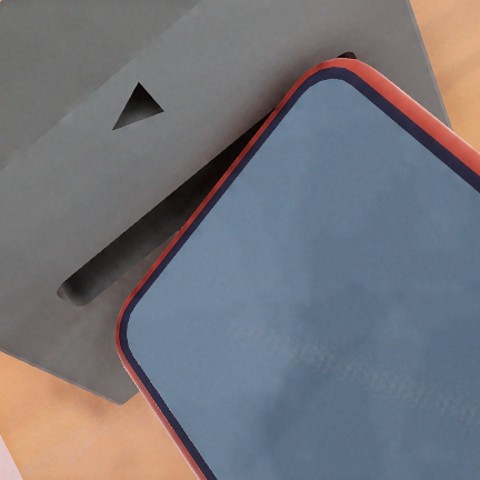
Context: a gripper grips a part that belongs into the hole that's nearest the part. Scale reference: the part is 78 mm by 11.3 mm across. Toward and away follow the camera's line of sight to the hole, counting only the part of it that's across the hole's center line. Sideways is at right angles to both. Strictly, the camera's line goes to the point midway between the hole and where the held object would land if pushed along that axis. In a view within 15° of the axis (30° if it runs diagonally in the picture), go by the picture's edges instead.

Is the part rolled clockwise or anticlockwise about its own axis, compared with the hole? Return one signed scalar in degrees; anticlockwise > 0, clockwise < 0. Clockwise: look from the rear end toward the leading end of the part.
16
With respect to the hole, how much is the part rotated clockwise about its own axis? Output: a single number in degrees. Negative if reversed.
-16
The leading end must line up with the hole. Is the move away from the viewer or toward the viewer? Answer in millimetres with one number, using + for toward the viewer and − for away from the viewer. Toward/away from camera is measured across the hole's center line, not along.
-2
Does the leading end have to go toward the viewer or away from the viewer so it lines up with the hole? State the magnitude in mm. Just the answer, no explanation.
2 mm away
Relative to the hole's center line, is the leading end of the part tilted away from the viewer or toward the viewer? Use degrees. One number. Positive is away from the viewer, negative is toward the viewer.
4
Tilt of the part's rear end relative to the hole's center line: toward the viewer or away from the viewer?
toward
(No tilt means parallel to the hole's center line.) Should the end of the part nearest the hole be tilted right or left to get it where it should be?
right
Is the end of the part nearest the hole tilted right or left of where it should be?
left
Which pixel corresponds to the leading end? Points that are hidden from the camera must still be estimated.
(219, 197)
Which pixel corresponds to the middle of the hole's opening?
(208, 184)
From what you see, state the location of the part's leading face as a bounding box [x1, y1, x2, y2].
[110, 57, 336, 318]
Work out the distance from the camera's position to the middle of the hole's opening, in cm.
19.4 cm
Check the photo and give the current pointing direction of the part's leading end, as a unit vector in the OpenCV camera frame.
[-0.49, -0.63, 0.61]
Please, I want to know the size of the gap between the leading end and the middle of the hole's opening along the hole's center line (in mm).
6
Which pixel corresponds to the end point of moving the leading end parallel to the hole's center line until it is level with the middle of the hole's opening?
(205, 180)
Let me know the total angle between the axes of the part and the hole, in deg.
5
